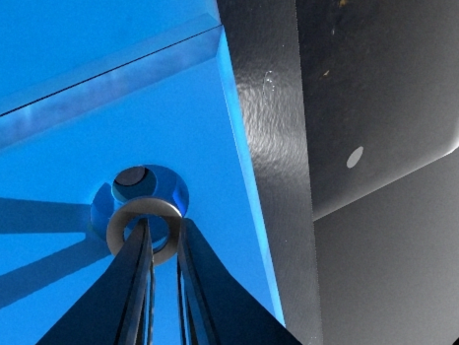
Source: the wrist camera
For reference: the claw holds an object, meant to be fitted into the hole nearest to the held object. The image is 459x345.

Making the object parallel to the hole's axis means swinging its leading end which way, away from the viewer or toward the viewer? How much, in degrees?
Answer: Toward, 10°

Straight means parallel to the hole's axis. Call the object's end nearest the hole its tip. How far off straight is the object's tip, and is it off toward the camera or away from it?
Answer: 10°, away from the camera

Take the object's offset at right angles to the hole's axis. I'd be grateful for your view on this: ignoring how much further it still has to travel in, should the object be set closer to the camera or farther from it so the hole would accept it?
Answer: closer

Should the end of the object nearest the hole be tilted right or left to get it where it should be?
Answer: left

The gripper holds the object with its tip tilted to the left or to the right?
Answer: The tip is tilted to the right.

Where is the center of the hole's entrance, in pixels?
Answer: [142, 209]

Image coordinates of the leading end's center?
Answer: [146, 230]

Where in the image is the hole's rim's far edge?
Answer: [152, 243]

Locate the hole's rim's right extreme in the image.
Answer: [188, 192]

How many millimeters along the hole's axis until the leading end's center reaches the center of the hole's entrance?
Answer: 6 mm

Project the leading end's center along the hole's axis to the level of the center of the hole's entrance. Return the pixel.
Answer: [143, 220]

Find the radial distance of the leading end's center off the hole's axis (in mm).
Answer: 6 mm
